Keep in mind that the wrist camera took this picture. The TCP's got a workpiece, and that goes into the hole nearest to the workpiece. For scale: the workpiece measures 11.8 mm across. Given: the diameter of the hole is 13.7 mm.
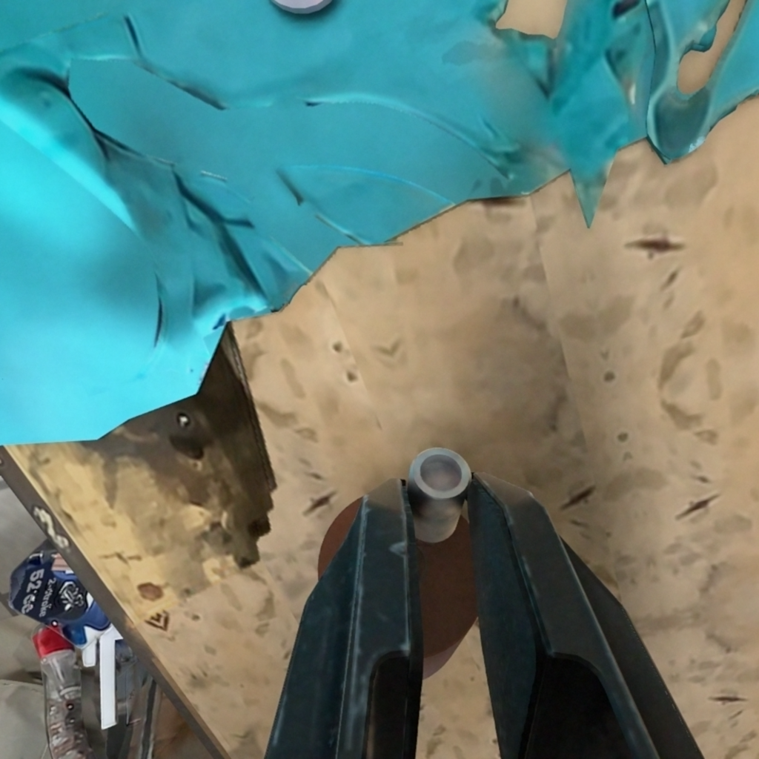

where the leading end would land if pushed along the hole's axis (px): (414, 581)
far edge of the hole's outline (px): (407, 541)
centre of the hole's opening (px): (402, 563)

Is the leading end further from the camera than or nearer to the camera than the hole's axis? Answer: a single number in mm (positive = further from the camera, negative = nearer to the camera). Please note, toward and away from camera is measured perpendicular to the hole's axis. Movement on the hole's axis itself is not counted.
-4.0

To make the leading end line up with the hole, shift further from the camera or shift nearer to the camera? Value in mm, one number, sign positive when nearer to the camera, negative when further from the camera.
-4.0
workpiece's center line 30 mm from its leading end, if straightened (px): (438, 486)
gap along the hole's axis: 26.8 mm
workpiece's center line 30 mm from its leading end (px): (437, 485)
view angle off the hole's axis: 20°
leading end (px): (423, 545)
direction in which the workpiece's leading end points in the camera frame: [-0.03, 0.66, 0.75]
